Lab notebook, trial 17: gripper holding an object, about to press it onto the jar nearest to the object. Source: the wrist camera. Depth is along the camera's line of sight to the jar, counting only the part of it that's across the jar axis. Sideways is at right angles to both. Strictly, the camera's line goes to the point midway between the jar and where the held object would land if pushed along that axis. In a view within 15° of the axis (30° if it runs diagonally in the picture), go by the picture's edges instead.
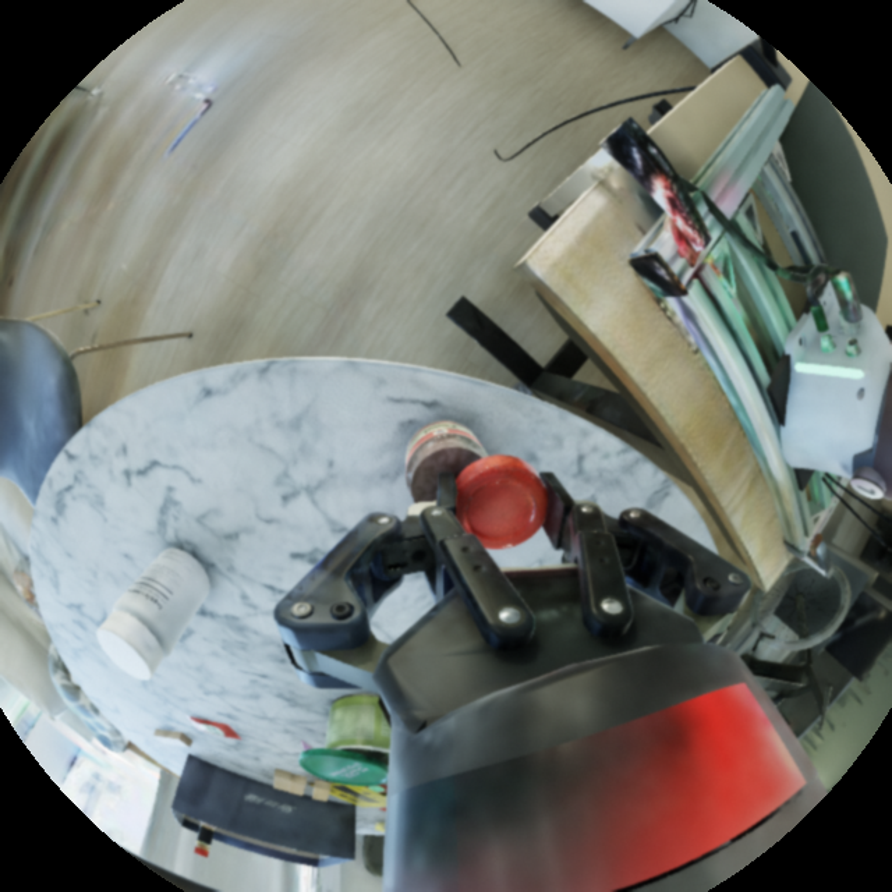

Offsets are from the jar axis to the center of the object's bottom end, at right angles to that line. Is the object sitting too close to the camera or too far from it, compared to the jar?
Too far
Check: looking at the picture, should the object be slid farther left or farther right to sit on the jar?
Farther left
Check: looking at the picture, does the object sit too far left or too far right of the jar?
Too far right
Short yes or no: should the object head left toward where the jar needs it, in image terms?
Yes
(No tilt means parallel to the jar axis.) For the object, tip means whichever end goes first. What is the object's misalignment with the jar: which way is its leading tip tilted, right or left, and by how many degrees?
Right, 8 degrees
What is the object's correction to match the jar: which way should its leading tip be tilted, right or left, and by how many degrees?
Left, 8 degrees
